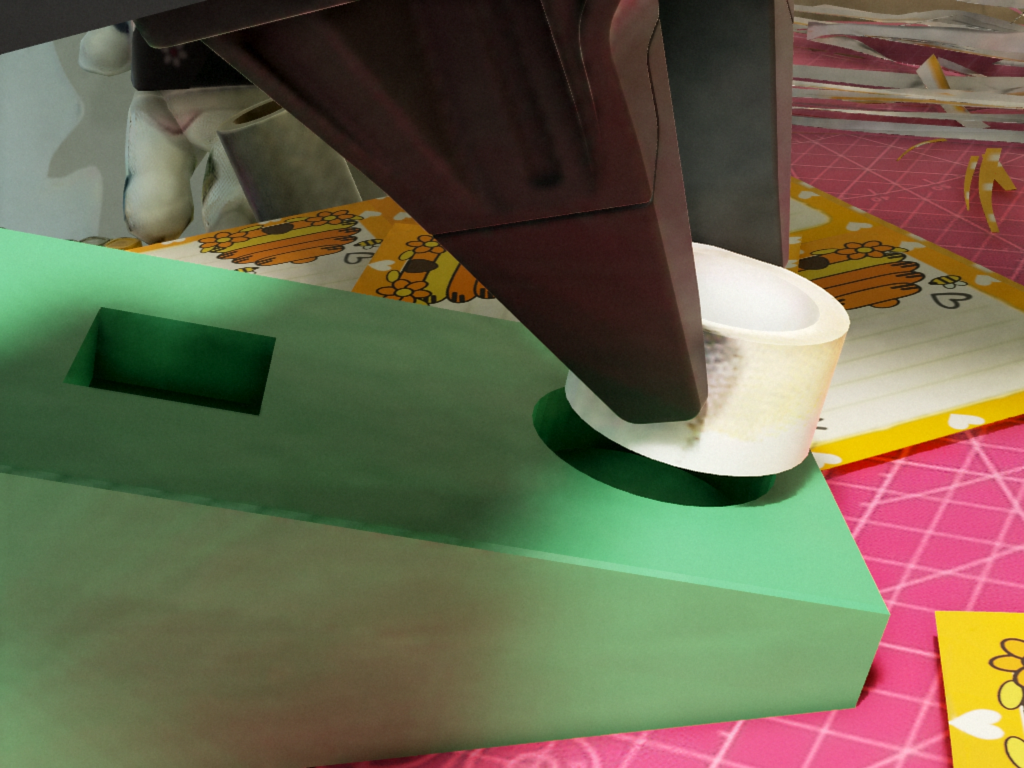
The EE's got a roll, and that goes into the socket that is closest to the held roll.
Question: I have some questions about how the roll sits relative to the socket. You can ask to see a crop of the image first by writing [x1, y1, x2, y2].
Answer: [390, 150, 970, 730]
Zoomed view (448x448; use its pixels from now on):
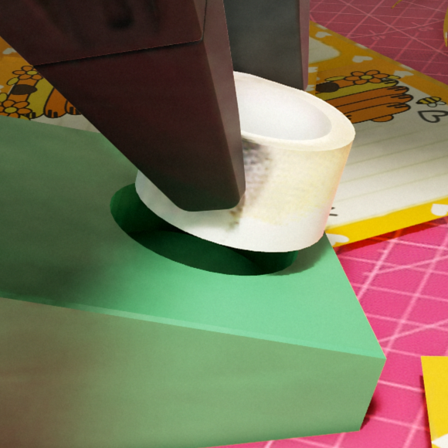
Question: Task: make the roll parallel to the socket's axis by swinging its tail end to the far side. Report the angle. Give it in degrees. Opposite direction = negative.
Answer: 0
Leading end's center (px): (229, 202)
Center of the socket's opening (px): (204, 224)
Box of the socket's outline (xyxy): [110, 180, 298, 275]
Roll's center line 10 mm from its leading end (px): (243, 152)
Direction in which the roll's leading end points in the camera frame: [-0.20, 0.89, 0.41]
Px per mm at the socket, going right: 5.5
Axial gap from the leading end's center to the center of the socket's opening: 6.1 mm
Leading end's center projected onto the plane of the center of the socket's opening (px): (220, 232)
